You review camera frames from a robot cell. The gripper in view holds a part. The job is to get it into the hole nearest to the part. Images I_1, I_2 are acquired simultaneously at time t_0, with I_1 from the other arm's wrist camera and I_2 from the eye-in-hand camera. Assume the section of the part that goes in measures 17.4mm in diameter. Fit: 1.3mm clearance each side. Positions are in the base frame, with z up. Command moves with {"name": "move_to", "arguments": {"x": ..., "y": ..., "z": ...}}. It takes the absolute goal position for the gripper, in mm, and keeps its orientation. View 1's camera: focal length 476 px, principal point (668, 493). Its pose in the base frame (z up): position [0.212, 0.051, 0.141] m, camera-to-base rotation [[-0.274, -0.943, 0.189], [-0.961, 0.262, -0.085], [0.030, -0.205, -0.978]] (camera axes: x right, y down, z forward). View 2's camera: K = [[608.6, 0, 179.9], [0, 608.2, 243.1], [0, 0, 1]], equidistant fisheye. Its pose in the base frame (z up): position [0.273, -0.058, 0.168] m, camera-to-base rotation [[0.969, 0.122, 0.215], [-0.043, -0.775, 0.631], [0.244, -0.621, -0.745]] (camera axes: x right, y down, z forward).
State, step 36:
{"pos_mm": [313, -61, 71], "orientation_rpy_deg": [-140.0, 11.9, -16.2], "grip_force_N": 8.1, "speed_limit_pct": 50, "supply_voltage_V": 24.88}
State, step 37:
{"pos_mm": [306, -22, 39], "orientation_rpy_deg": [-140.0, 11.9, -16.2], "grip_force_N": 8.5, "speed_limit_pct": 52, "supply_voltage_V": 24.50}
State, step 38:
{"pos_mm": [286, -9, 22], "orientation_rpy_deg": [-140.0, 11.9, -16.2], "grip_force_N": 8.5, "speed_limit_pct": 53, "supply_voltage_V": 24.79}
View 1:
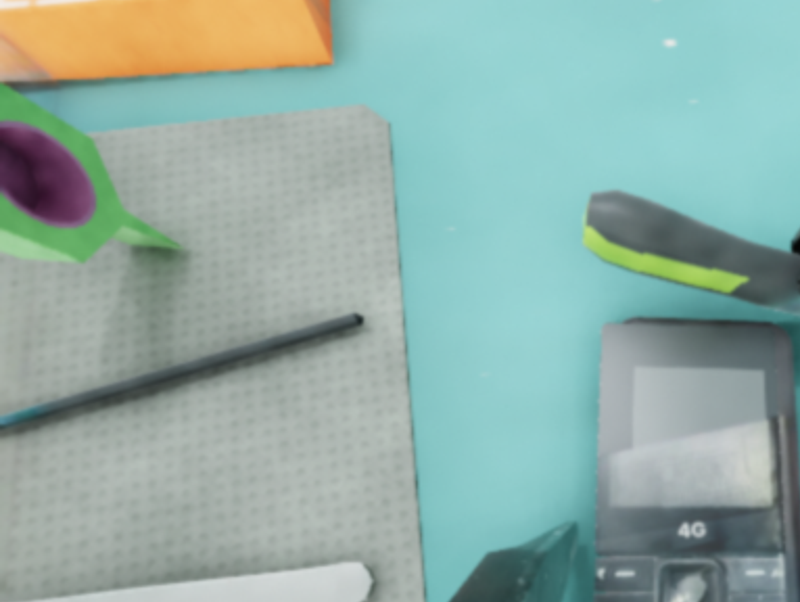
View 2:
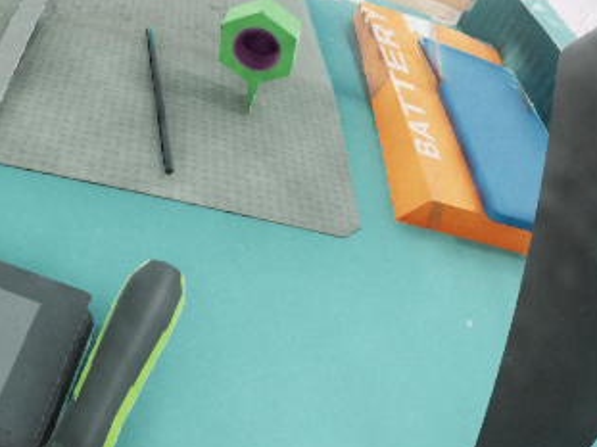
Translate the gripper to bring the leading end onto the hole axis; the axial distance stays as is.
{"name": "move_to", "arguments": {"x": 285, "y": -9, "z": 22}}

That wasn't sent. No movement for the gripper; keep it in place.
{"name": "move_to", "arguments": {"x": 286, "y": -9, "z": 22}}
